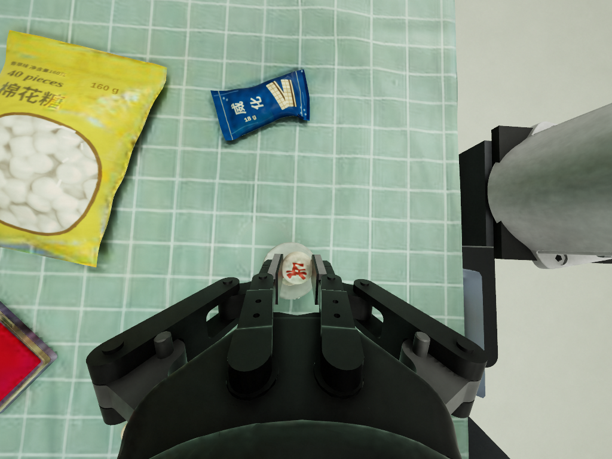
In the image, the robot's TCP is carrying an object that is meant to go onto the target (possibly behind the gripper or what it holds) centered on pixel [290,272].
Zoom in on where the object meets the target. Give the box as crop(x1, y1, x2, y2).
crop(250, 210, 350, 310)
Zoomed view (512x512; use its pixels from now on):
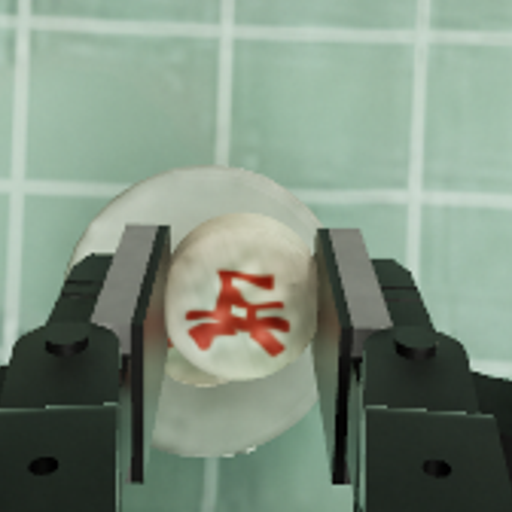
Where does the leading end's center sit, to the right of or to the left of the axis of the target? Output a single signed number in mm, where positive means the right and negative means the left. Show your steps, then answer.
Leading end at [242, 282], target at [205, 317]
Gap along the axis ≈ 17.7 mm
Pushed straight on, it lands at [242, 270]
Its miss has a component of 37.5 px to the right
Scale that way ≈ 5.54 px/mm
Offset = 37.5 / 5.54 = 6.8 mm
Answer: 6.8
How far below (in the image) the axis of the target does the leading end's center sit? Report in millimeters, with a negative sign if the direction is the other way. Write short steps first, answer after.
Leading end at [242, 282], target at [205, 317]
Gap along the axis ≈ 17.7 mm
Pushed straight on, it lands at [242, 270]
Its miss has a component of 46.6 px toward the top of the picture
Scale that way ≈ 5.59 px/mm
Offset = 46.6 / 5.59 = 8.3 mm
Answer: -8.3
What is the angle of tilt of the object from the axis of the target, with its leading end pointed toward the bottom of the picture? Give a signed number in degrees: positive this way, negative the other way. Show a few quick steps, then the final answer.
Leading end at [242, 282]
10 mm back along its center line: [241, 308]
If it were straight, that would be at [241, 291]
The difference has a component of 17.6 px toward the bottom of the picture
At about 6.62 px/mm, that's 17.6 / 6.62 = 2.7 mm
Its rear end leans asin(2.7 / 10) = 16° that way, so its leading end points toward the top of the picture
Answer: -16
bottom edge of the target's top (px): [204, 388]
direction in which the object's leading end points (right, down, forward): [-0.04, -0.20, 0.98]
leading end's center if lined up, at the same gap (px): [200, 335]
